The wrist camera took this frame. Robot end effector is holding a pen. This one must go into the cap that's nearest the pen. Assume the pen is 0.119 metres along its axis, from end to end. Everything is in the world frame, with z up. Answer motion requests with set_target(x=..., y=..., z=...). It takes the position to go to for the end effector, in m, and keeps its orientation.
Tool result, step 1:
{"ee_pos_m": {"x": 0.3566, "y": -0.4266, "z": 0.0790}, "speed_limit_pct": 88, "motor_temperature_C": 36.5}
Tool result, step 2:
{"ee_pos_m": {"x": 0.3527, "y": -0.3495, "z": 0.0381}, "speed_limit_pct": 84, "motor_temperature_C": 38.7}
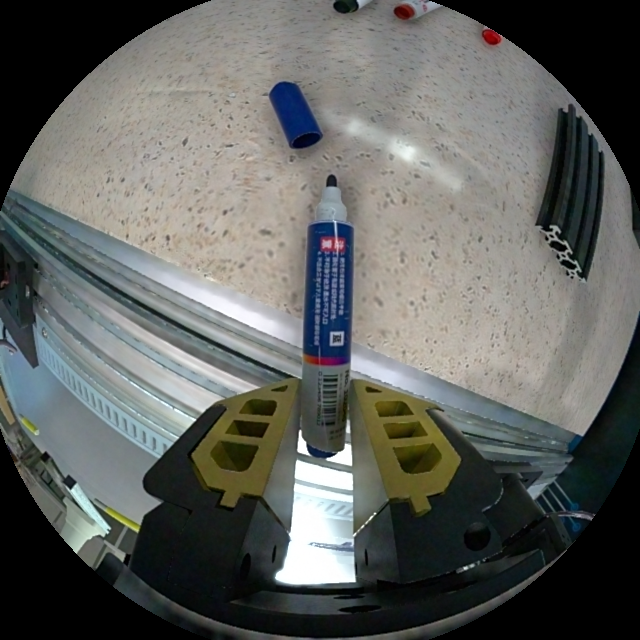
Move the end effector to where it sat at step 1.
set_target(x=0.3566, y=-0.4266, z=0.0790)

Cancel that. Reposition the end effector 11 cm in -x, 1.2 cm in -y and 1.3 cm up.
set_target(x=0.2427, y=-0.3615, z=0.0511)
